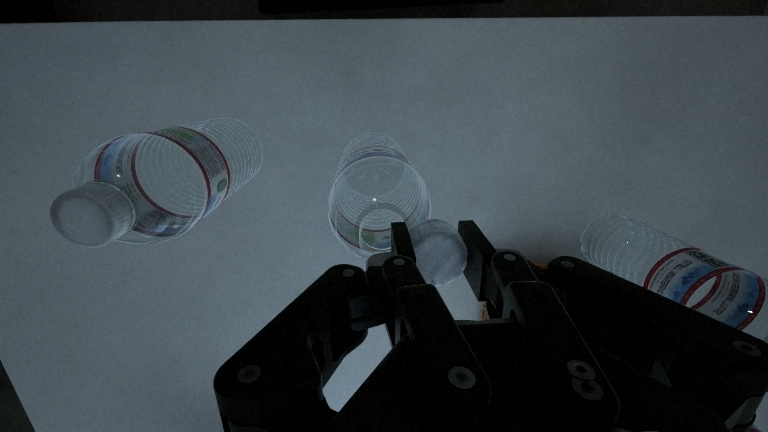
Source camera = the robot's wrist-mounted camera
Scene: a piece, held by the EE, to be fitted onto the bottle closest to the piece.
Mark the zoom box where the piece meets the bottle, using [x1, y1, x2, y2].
[330, 130, 540, 340]
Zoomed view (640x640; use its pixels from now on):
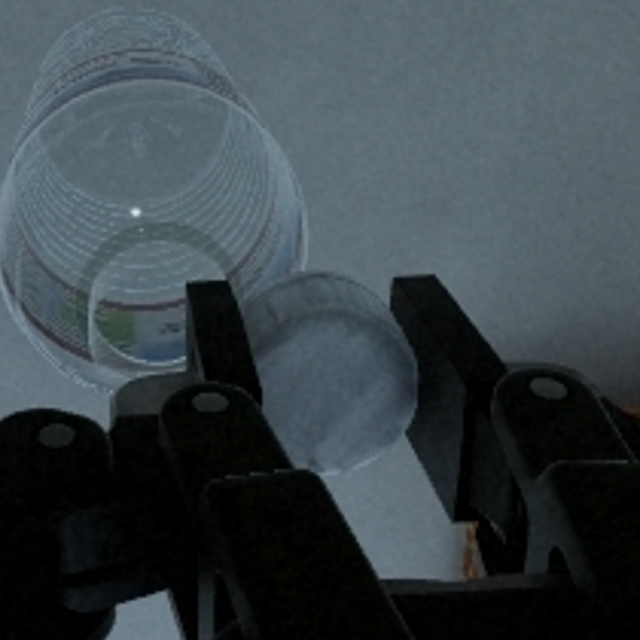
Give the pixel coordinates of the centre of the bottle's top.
(160, 306)
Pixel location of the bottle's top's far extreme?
(183, 380)
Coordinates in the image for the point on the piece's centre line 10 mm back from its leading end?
(322, 382)
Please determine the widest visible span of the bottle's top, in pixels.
172
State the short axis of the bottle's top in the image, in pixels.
158
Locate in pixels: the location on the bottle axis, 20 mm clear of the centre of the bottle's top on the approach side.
(167, 354)
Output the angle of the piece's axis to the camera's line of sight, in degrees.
28
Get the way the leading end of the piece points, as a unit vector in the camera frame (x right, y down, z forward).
[-0.05, -0.35, 0.93]
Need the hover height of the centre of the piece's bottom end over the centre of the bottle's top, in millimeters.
18.4
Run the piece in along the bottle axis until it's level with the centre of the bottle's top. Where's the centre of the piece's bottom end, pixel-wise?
(291, 309)
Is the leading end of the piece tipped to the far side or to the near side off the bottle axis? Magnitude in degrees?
1° to the near side
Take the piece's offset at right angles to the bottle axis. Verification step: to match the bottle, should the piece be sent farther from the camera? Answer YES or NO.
NO
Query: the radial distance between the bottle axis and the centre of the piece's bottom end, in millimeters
22.9
